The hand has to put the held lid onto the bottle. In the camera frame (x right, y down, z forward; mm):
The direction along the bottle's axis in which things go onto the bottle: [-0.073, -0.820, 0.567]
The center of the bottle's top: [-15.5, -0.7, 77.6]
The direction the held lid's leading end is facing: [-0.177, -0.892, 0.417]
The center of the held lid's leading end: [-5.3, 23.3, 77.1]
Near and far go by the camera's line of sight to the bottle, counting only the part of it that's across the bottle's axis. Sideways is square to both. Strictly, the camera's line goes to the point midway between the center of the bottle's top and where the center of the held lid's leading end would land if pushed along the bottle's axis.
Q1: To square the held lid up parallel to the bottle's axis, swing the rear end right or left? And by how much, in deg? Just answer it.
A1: left, 7°
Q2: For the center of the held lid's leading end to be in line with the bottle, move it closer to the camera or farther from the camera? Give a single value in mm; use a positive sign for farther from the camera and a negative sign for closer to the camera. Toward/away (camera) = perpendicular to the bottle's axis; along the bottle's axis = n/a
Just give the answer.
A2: -12
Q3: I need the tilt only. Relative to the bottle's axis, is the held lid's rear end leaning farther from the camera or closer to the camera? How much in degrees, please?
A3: farther, 9°
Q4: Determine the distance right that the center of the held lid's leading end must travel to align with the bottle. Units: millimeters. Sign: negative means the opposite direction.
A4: -10
